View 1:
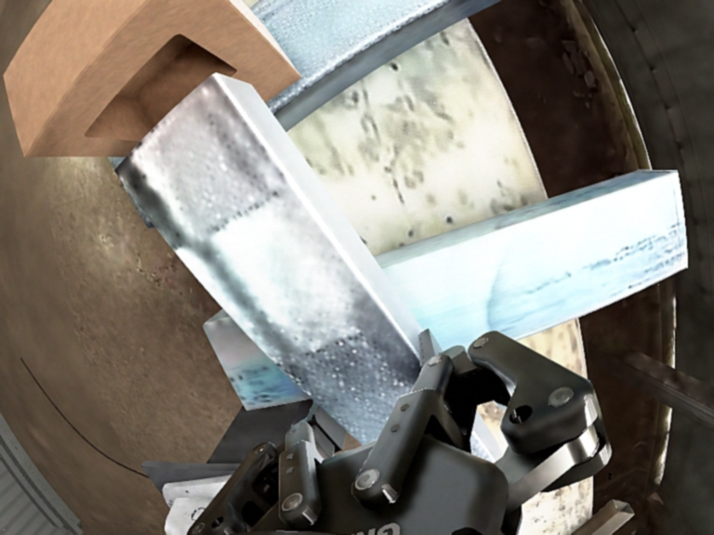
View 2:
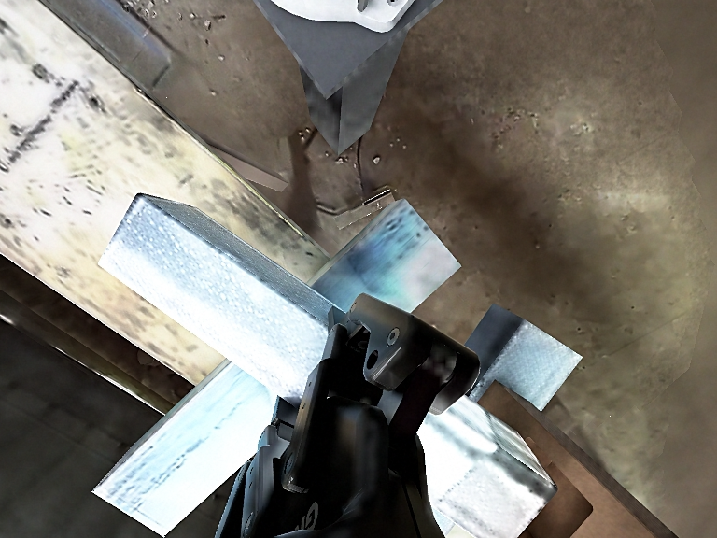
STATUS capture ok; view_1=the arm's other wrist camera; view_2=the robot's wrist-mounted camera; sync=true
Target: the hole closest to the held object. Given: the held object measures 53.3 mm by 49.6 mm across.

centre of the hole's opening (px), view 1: [163, 97]
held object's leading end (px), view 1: [186, 121]
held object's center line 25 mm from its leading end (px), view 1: [220, 168]
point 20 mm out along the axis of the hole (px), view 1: [184, 133]
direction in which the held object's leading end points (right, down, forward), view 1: [-0.55, -0.76, -0.36]
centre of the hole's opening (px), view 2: [530, 498]
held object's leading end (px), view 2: [508, 485]
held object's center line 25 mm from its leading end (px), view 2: [476, 462]
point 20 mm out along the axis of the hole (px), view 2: [508, 486]
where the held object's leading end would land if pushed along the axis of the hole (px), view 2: [524, 494]
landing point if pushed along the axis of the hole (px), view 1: [172, 96]

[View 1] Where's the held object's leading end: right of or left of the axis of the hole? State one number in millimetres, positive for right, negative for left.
3

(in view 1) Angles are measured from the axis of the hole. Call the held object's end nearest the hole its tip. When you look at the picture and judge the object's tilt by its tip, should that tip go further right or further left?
The tip should go further right.

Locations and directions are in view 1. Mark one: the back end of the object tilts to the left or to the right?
right

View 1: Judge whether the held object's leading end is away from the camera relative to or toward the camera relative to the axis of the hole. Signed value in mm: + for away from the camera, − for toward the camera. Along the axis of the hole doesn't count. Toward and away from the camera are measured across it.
3

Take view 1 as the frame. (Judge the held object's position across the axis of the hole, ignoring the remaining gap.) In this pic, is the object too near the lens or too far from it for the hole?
Too far

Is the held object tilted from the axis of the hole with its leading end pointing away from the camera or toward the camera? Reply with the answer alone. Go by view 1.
toward
